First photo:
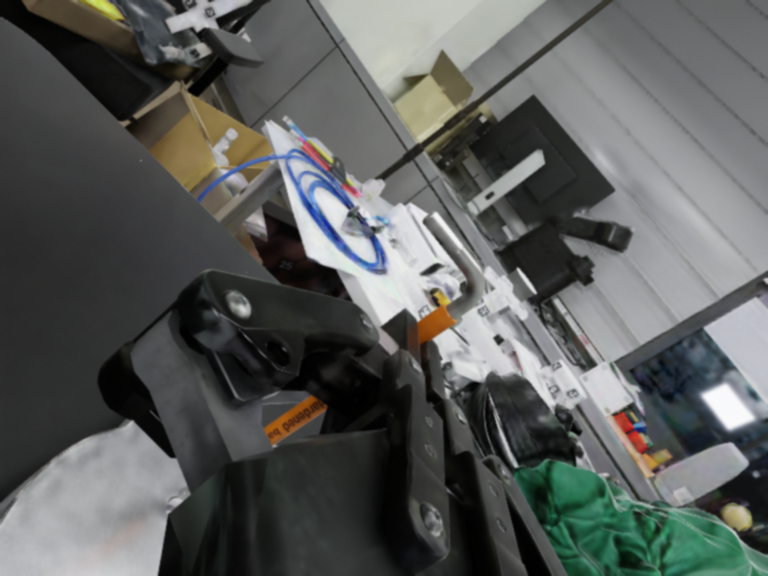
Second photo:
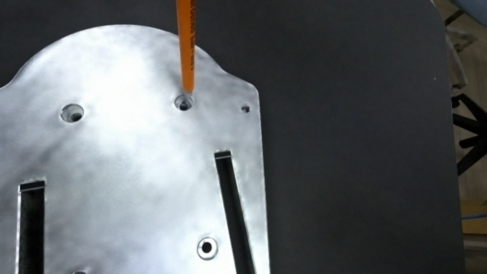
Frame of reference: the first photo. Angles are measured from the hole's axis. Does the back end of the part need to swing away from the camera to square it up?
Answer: Yes
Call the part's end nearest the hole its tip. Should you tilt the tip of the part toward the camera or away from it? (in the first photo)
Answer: toward
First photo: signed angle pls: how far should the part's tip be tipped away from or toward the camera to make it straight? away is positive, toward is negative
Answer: -2°
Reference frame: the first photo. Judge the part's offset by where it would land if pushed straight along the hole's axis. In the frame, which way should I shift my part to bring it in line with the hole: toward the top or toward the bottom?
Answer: bottom
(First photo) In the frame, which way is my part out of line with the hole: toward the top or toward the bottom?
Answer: top
